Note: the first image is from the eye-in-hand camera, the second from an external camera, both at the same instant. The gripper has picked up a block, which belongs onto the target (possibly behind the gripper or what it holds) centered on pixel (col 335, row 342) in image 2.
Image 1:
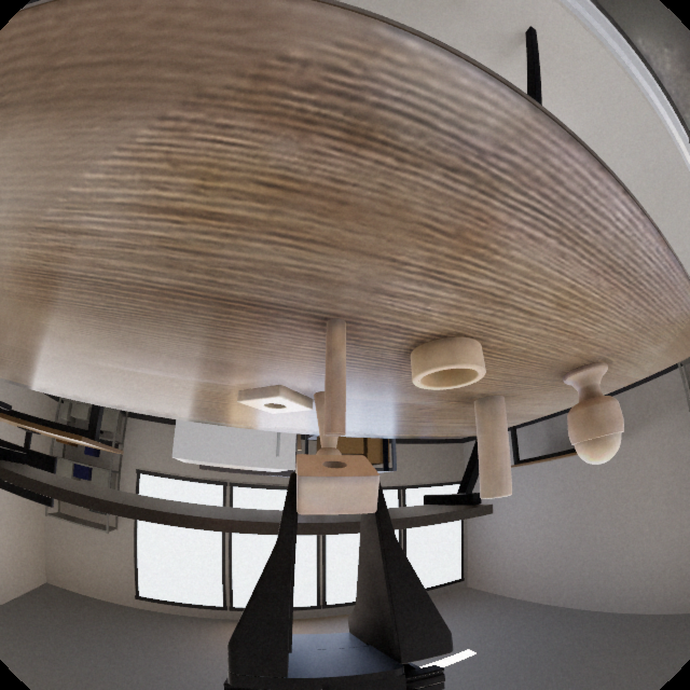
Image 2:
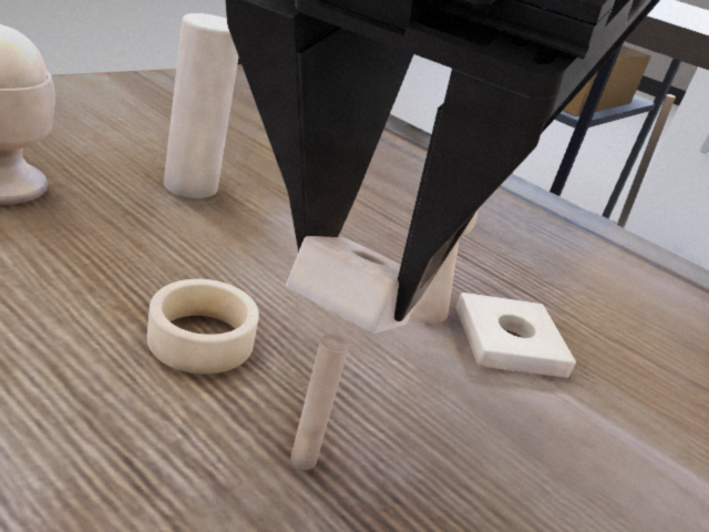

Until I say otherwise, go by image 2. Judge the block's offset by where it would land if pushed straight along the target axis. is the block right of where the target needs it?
yes

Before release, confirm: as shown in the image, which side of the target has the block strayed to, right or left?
Right

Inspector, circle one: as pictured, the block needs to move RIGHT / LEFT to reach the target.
Left

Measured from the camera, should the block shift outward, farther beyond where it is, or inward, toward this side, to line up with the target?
Inward

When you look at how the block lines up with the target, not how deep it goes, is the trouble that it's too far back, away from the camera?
Yes

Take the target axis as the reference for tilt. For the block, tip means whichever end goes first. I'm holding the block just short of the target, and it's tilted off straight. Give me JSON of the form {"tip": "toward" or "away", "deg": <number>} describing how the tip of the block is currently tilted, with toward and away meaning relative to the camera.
{"tip": "toward", "deg": 19}

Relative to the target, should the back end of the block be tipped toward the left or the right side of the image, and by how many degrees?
Toward the left side, 8 degrees
